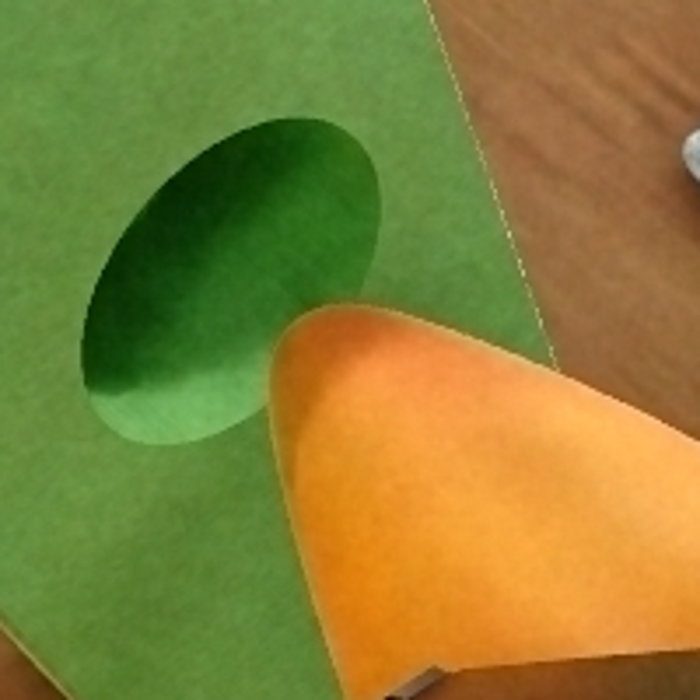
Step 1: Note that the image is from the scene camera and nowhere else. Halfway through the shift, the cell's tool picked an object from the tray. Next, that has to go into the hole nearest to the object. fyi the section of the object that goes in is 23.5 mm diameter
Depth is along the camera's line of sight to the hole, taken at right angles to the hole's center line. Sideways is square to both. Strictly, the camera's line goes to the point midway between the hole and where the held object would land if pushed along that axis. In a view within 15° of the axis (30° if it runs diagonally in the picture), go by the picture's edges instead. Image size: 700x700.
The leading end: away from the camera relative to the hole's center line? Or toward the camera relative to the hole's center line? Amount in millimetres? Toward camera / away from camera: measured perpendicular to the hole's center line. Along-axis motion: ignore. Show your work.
Leading end at [300, 330], hole at [238, 285]
Gap along the axis ≈ 4.0 mm
Pushed straight in, it lands at [262, 299]
Its miss has a component of 27.5 px away from the camera
Scale that way ≈ 8.99 px/mm
Offset = 27.5 / 8.99 = 3.1 mm
Final answer: Away, 3.1 mm
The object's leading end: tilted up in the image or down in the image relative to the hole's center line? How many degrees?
Up, 8°
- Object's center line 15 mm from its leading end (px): [431, 479]
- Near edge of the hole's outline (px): [141, 207]
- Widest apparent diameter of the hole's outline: 378 px
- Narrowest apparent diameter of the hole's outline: 229 px
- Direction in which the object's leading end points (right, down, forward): [-0.59, -0.62, 0.51]
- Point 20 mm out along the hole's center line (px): [441, 449]
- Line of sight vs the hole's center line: 53°
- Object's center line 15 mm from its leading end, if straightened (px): [453, 453]
